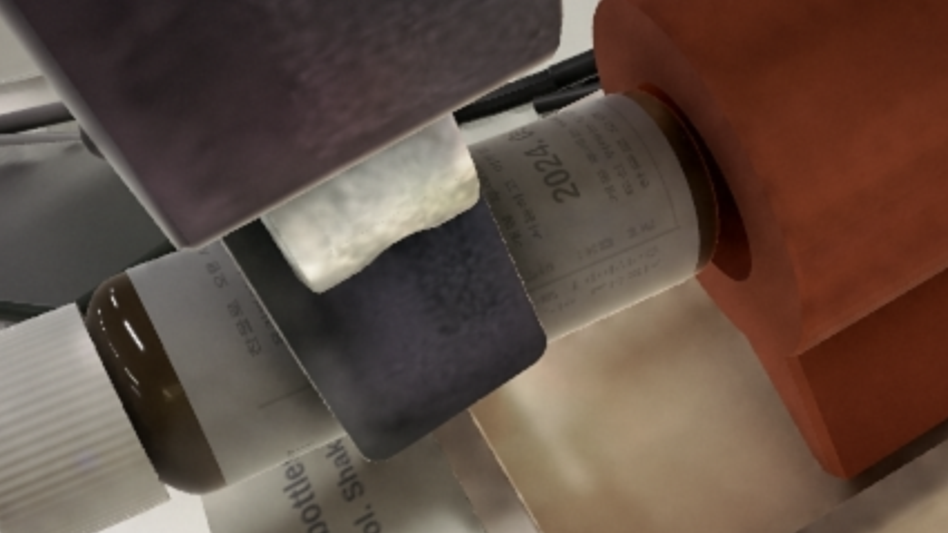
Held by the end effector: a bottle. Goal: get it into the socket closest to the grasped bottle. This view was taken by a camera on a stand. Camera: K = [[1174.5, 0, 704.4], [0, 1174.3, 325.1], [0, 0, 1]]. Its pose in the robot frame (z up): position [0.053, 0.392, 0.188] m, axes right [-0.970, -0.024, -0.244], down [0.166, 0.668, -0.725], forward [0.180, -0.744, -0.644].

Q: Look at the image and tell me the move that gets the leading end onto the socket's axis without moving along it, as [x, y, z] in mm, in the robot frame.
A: [0.1, -0.2, -2.3]
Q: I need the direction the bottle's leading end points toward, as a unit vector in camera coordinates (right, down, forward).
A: [0.82, -0.39, 0.41]
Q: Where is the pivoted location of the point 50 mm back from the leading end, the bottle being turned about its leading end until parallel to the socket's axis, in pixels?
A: (286, 383)
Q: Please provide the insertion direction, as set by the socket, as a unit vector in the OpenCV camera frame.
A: [0.85, -0.48, 0.22]
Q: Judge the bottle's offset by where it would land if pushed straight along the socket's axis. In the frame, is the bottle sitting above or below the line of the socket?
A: Above
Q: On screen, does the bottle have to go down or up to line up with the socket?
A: Down
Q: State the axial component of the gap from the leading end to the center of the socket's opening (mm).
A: 2.5 mm
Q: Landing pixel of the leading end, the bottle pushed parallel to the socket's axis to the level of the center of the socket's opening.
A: (687, 169)
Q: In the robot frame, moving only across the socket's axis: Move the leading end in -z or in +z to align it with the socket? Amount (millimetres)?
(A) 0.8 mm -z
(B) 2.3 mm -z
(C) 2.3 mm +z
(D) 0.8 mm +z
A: B
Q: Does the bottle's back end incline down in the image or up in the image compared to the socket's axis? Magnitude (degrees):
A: up, 5°
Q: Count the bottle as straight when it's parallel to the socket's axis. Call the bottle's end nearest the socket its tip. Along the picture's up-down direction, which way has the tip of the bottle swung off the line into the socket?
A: Downward
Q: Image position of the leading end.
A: (669, 179)
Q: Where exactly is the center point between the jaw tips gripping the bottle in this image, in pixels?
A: (403, 326)
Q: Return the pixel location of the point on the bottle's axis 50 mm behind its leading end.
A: (265, 344)
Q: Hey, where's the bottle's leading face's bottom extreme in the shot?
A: (707, 268)
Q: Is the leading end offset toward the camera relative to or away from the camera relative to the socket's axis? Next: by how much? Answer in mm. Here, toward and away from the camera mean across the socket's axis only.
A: toward, 1.5 mm
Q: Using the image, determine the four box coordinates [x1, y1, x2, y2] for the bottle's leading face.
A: [619, 85, 724, 268]
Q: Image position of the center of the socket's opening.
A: (691, 184)
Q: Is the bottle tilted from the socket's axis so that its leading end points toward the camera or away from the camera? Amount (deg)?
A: away, 11°
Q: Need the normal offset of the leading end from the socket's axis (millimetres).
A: 2.3 mm
